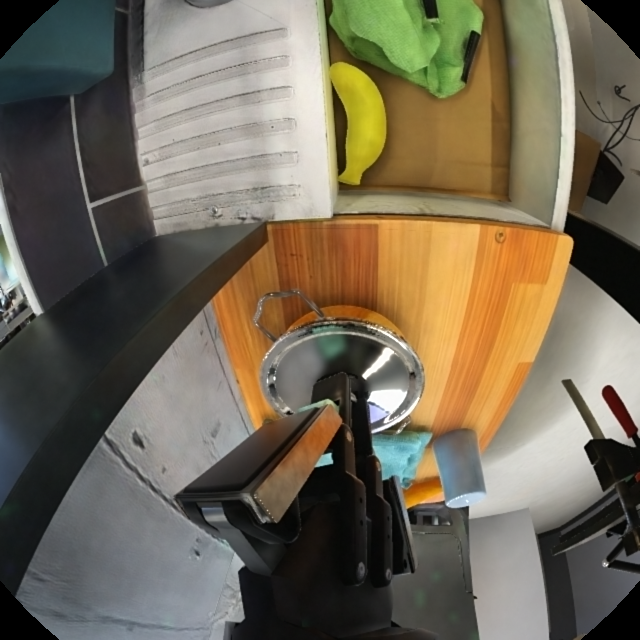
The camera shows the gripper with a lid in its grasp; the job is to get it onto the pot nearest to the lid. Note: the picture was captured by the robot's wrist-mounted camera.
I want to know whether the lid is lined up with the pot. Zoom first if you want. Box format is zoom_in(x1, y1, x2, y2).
zoom_in(200, 210, 520, 530)
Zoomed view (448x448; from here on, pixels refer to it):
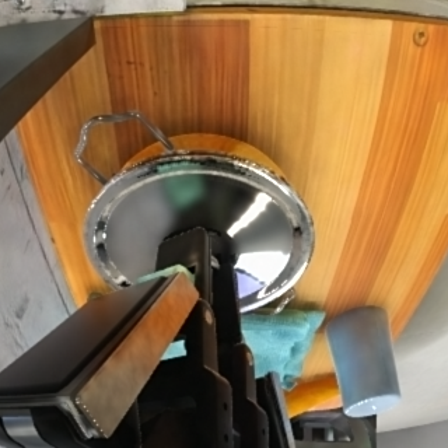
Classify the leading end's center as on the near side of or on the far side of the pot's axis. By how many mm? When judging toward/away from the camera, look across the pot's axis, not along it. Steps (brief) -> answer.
Leading end at (198, 248), pot at (199, 246)
Gap along the axis ≈ 3.6 mm
Pushed straight on, it lands at (198, 242)
Its miss has a component of 4.1 px to the near side
Scale that way ≈ 1.56 px/mm
Offset = 4.1 / 1.56 = 2.6 mm
Answer: near side, 2.6 mm
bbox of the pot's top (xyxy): [88, 153, 312, 310]
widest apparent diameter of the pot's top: 224 px
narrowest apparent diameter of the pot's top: 156 px
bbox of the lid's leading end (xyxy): [100, 168, 297, 305]
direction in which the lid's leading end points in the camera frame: [0.09, -0.55, 0.83]
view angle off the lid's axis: 47 degrees
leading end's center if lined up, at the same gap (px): (198, 252)
